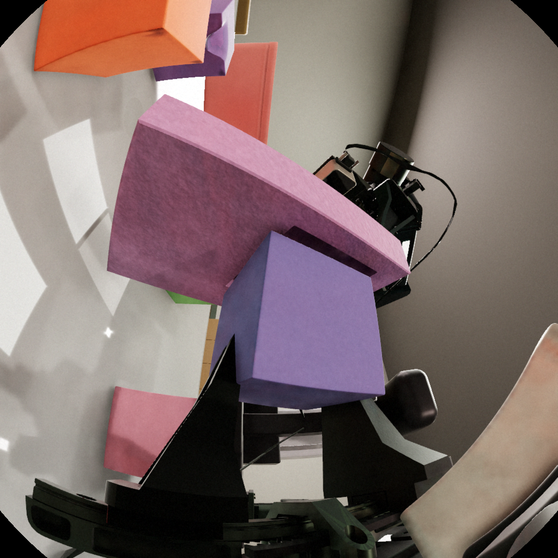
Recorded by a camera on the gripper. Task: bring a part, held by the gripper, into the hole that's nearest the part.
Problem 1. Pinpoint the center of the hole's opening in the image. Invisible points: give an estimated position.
(301, 279)

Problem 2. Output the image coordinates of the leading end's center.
(294, 286)

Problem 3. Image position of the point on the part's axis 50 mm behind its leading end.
(290, 379)

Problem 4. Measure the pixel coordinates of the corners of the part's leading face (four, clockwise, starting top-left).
(271, 229), (373, 277), (308, 321), (223, 293)

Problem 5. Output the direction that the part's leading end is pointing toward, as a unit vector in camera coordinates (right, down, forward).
[0.06, -0.81, 0.59]

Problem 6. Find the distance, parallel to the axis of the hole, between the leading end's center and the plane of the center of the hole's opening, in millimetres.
7.2 mm

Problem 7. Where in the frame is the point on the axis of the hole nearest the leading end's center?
(302, 290)

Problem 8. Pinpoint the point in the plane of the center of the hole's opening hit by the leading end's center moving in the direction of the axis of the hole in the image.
(293, 275)

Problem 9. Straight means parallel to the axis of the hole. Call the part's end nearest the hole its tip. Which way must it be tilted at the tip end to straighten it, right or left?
left

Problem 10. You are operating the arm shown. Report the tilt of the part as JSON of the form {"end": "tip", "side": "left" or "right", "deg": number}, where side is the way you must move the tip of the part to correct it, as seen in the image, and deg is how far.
{"end": "tip", "side": "left", "deg": 3.9}

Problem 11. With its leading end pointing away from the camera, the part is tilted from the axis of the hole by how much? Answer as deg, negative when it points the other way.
5.9

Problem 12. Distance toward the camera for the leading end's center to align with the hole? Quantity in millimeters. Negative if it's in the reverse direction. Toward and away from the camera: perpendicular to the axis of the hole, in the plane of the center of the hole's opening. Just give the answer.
-5.4

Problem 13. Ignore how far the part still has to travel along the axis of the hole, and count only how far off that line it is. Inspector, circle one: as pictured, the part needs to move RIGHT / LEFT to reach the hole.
Right

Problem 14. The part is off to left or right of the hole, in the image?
Left

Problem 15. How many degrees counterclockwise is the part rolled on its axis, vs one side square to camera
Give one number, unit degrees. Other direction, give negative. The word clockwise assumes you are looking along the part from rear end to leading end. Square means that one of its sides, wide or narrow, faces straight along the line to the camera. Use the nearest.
-31.2

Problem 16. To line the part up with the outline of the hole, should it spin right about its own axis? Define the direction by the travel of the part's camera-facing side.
Yes

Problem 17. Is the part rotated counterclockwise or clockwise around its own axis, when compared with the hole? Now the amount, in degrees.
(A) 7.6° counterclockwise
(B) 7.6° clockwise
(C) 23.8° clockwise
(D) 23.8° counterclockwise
A

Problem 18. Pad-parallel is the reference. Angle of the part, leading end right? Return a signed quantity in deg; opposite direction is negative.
0.0
